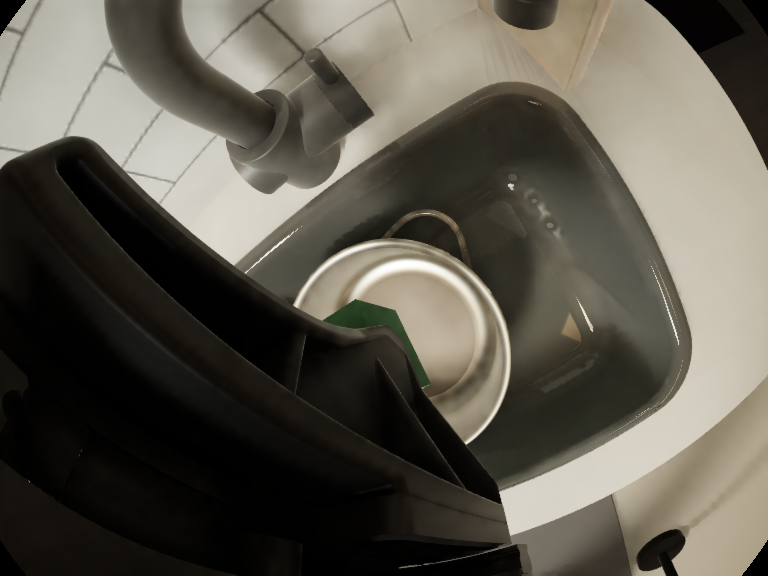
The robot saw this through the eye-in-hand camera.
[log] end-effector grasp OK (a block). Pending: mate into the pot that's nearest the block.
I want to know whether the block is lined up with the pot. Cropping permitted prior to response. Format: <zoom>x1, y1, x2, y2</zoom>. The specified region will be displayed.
<zoom>210, 160, 570, 520</zoom>
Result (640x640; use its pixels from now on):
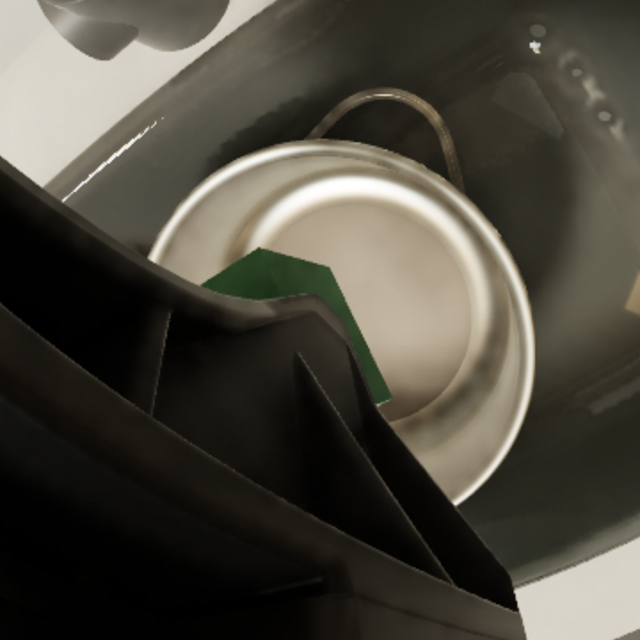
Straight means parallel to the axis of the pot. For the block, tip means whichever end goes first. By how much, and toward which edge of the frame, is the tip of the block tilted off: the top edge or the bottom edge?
13° toward the bottom edge
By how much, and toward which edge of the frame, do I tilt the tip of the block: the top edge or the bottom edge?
13° toward the top edge
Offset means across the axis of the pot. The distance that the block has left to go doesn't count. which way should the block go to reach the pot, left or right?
left
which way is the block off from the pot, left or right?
right
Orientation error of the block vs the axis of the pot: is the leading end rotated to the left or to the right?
Right
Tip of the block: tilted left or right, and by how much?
Right by 8°
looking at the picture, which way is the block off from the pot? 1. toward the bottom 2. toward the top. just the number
2
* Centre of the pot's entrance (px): (315, 358)
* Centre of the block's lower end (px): (319, 353)
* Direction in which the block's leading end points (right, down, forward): [0.43, 0.17, 0.89]
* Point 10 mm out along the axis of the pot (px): (304, 369)
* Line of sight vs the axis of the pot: 24°
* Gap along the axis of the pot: 9 mm
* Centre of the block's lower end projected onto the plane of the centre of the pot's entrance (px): (328, 344)
